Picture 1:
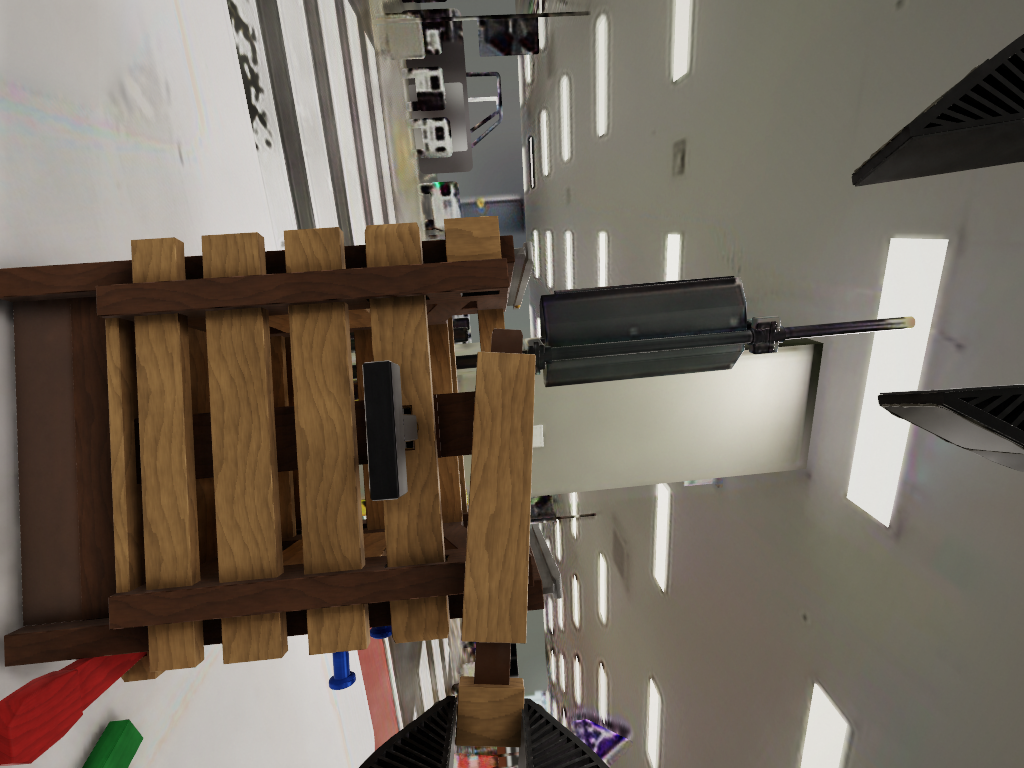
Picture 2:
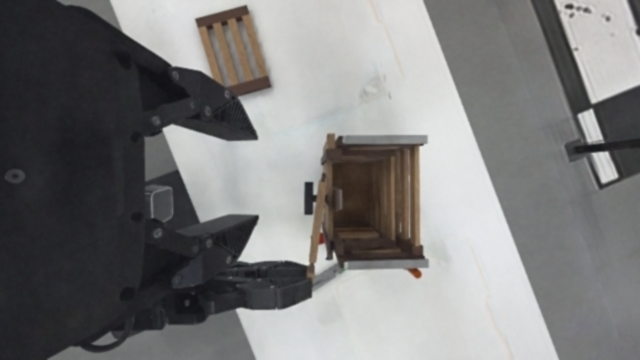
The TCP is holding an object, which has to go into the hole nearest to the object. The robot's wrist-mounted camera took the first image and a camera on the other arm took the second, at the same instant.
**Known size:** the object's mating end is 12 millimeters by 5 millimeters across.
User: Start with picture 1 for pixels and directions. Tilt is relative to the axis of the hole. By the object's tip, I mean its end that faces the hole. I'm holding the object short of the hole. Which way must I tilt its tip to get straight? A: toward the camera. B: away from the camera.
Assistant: A
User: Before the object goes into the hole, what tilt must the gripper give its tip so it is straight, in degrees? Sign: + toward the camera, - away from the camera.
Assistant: +8°
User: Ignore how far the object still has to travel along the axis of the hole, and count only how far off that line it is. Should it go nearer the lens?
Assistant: No
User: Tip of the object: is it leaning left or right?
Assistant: Right.
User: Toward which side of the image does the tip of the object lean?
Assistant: Right
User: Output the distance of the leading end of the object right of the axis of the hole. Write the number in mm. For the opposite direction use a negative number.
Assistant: +9.7
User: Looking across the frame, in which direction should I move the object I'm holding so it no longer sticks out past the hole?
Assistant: To the left.
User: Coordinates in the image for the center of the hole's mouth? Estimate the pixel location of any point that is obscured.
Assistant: [480, 293]
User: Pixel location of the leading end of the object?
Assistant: [507, 330]
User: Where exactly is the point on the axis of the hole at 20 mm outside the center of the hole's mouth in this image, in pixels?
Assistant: [484, 342]
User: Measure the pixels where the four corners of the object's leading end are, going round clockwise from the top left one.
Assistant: [492, 327], [522, 329], [521, 332], [492, 331]
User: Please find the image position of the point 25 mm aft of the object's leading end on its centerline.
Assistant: [504, 393]
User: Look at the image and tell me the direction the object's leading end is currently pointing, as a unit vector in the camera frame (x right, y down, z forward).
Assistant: [0.04, -0.98, 0.19]
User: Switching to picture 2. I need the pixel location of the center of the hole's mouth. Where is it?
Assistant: [331, 159]
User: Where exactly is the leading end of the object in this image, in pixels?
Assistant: [323, 172]
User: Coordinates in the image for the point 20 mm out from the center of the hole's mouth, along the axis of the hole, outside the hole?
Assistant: [331, 175]
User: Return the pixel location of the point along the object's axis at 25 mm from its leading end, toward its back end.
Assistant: [321, 193]
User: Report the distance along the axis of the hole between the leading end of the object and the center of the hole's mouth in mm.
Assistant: 17.5 mm
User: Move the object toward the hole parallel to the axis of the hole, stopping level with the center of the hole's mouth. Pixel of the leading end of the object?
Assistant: [323, 158]
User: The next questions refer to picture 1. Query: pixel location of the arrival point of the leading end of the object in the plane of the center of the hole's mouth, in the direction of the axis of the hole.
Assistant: [503, 286]
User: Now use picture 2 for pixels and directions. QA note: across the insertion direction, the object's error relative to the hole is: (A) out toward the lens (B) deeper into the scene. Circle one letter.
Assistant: A
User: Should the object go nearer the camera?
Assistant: No
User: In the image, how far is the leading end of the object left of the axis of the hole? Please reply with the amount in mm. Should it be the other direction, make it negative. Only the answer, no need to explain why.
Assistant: +9.0
